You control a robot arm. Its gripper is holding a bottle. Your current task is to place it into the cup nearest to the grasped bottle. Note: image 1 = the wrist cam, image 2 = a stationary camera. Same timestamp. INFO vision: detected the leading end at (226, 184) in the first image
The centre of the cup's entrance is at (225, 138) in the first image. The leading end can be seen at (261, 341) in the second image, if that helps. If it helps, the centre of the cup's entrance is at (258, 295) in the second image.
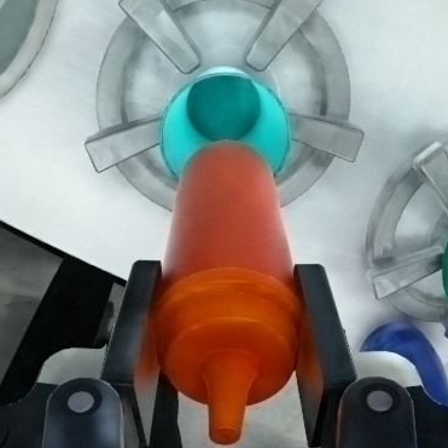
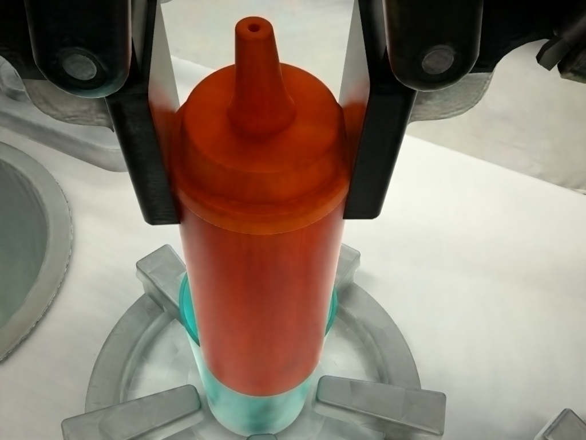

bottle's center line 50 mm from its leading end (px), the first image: (232, 248)
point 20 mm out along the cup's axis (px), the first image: (226, 154)
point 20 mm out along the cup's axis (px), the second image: (259, 257)
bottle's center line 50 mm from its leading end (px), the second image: (267, 236)
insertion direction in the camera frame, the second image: [-0.05, 0.63, 0.78]
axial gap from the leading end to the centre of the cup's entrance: 2 mm
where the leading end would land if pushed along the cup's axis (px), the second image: (261, 344)
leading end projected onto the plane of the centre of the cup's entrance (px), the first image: (226, 182)
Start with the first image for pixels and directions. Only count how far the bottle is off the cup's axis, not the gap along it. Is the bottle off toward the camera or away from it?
away
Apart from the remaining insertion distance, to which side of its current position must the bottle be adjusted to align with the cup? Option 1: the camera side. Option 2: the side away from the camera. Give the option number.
1
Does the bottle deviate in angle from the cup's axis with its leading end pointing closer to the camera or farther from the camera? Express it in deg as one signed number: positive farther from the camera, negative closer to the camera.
-0.5
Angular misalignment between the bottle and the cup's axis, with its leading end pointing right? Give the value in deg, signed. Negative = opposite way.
-0.5
